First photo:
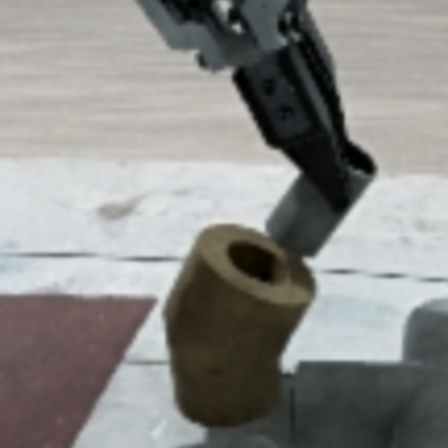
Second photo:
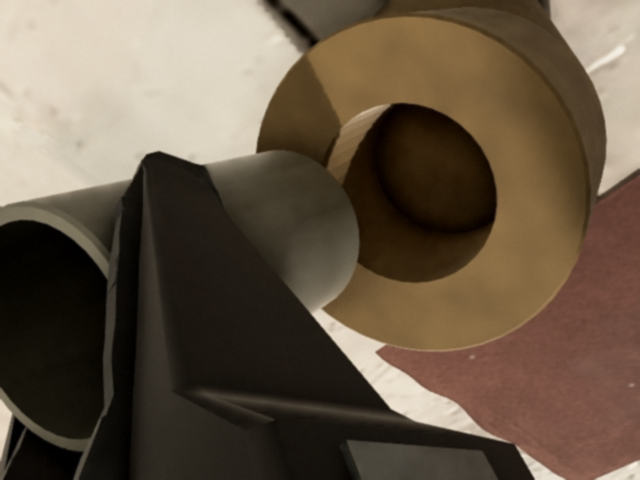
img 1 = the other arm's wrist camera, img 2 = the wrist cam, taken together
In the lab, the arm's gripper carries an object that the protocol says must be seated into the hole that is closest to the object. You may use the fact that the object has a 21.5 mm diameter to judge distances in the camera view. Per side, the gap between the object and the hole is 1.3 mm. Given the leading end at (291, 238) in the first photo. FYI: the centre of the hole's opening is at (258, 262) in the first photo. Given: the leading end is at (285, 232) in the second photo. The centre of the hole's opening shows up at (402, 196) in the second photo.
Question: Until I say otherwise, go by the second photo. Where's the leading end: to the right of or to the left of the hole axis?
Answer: left
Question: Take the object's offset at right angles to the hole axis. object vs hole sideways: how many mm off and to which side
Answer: 13 mm, left
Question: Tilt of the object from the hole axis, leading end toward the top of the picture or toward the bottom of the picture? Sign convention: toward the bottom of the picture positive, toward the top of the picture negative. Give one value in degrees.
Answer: 5
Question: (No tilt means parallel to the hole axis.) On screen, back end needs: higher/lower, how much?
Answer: Lower, 5°
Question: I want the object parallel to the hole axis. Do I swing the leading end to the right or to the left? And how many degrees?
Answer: left, 3°
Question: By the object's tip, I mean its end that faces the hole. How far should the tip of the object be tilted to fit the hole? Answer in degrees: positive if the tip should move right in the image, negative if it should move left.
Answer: -3°
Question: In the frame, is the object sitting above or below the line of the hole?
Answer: Below
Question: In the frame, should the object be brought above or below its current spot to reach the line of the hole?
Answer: Above
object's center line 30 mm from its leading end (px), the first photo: (338, 173)
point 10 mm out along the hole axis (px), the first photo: (271, 239)
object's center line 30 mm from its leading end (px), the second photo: (117, 302)
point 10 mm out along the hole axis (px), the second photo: (375, 219)
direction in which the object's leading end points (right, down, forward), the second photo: [0.47, -0.22, 0.85]
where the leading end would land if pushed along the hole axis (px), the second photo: (311, 215)
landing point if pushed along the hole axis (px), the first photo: (281, 255)
